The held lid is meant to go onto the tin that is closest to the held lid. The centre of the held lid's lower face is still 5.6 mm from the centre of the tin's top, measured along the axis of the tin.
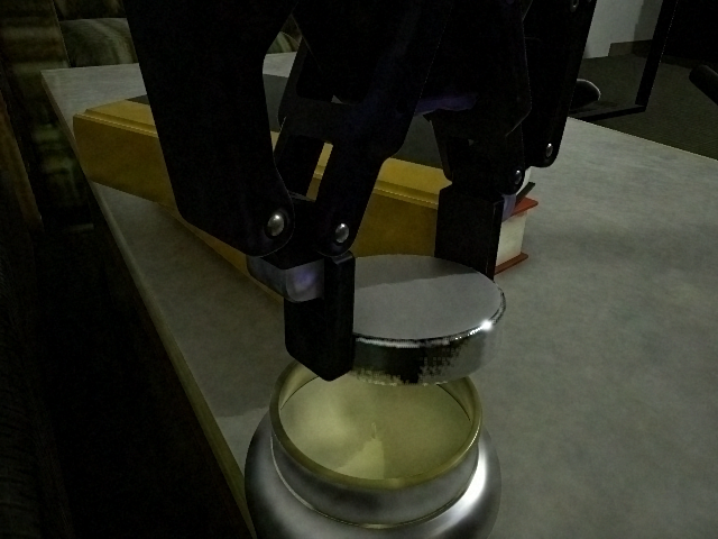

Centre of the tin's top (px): [375, 396]
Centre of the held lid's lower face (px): [400, 328]
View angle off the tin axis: 46.0 degrees
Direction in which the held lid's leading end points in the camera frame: [0.01, 0.92, 0.39]
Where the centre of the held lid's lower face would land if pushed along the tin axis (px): [399, 341]
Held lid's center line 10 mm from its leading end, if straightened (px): [402, 302]
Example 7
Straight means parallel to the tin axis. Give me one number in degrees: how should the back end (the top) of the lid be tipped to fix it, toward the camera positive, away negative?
+7.4°
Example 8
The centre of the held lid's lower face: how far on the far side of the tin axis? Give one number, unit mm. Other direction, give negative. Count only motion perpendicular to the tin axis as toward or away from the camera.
26
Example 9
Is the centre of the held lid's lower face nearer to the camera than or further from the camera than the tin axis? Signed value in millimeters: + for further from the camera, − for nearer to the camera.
26
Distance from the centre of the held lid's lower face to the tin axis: 27 mm
